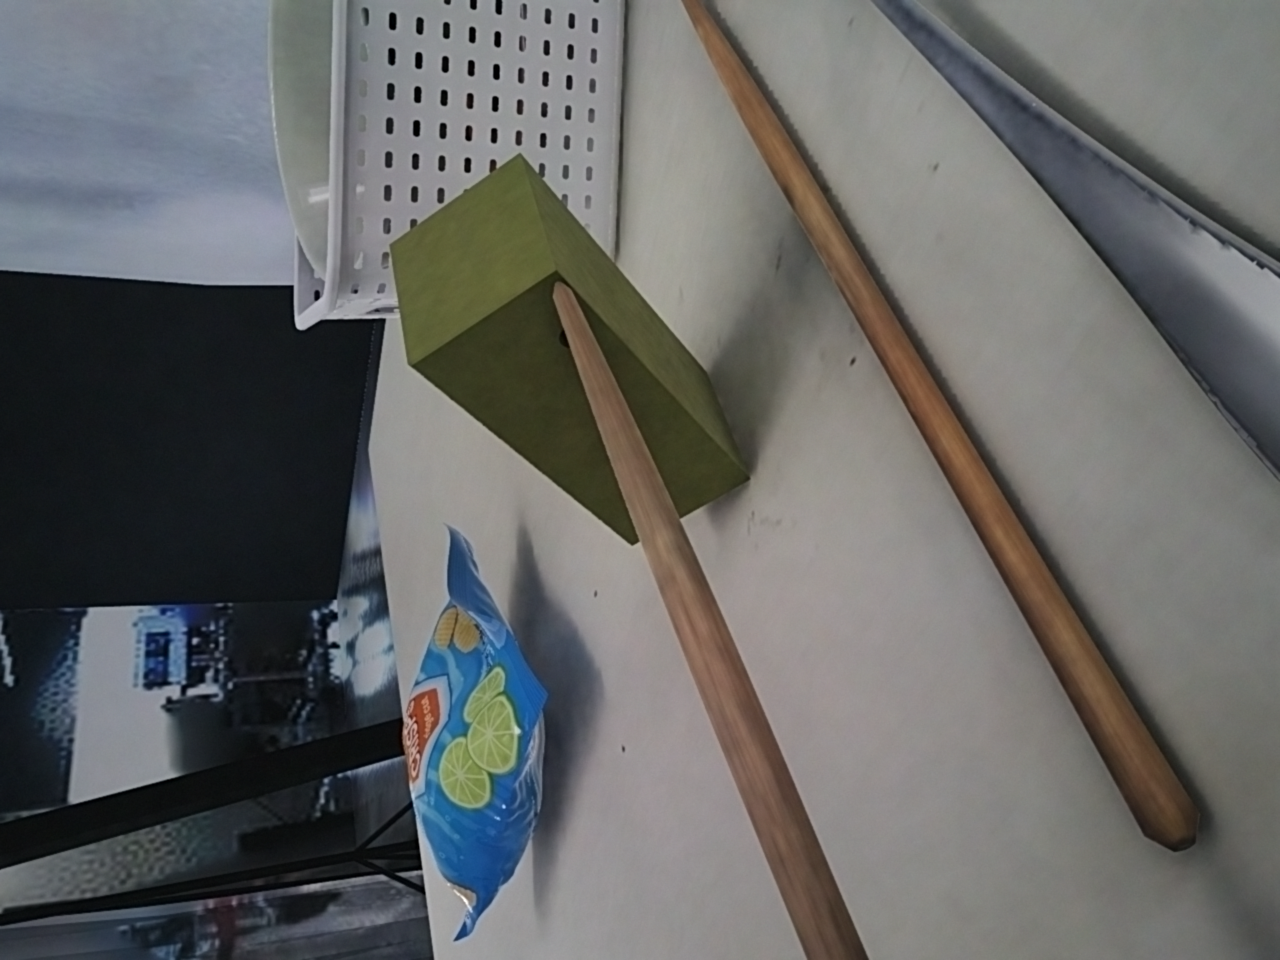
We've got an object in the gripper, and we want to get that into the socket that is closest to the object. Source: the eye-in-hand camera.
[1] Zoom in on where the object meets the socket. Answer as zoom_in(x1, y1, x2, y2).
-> zoom_in(460, 190, 670, 400)
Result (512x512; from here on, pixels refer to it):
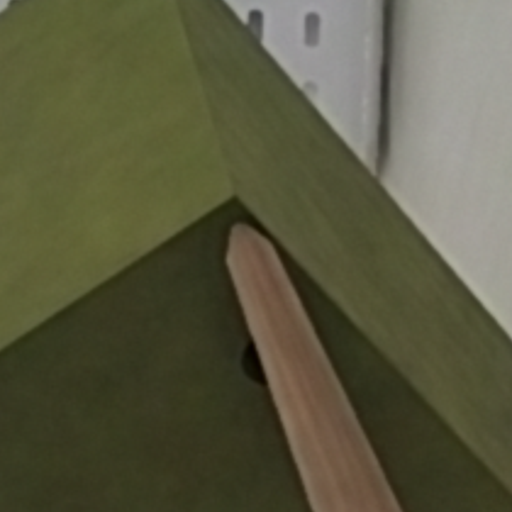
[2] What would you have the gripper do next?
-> Tilt the object's rear end 4° left, pivoting on its leading end. Move the object 13.8 mm farther from the camera. Then slide it straight in.
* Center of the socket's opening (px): (278, 356)
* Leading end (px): (239, 229)
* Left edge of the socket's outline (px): (242, 367)
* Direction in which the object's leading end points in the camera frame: [-0.30, -0.73, 0.61]
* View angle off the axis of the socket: 43°
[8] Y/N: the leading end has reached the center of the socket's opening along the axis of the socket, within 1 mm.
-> Yes
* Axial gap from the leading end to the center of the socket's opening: 0.2 mm
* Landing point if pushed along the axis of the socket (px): (239, 228)
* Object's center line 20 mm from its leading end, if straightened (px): (293, 407)
